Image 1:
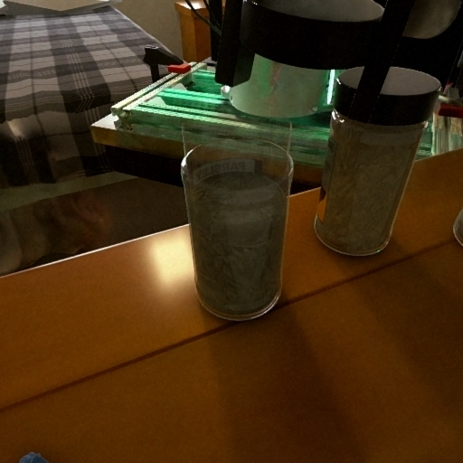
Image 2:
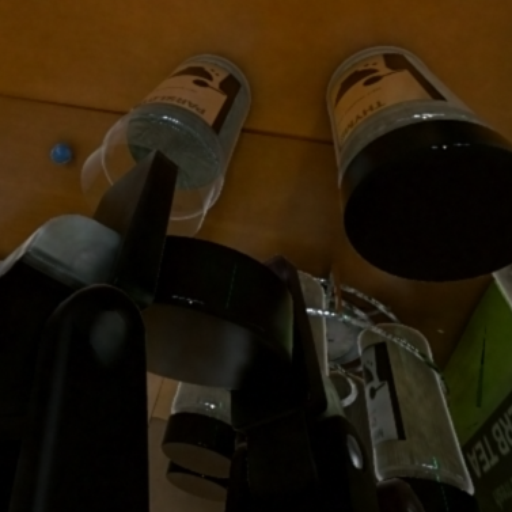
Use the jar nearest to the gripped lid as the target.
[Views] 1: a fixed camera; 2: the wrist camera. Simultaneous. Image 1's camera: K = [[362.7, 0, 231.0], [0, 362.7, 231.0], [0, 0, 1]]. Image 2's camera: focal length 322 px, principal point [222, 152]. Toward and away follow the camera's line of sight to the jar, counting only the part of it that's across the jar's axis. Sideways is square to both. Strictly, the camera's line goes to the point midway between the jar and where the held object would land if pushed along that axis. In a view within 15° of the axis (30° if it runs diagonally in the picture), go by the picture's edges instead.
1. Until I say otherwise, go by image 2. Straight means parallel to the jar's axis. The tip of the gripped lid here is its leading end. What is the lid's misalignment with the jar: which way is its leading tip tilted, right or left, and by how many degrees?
Left, 5.4 degrees
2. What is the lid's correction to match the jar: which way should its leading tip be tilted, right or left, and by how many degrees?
Right, 5.4 degrees
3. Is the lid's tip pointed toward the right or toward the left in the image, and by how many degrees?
Toward the left, 5.4°
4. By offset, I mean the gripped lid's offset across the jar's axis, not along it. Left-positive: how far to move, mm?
24 mm
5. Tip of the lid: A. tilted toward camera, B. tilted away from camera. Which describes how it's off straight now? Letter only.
A
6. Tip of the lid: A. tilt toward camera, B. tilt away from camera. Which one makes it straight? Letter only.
B
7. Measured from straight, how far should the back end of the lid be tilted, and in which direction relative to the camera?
6.4°, toward the camera
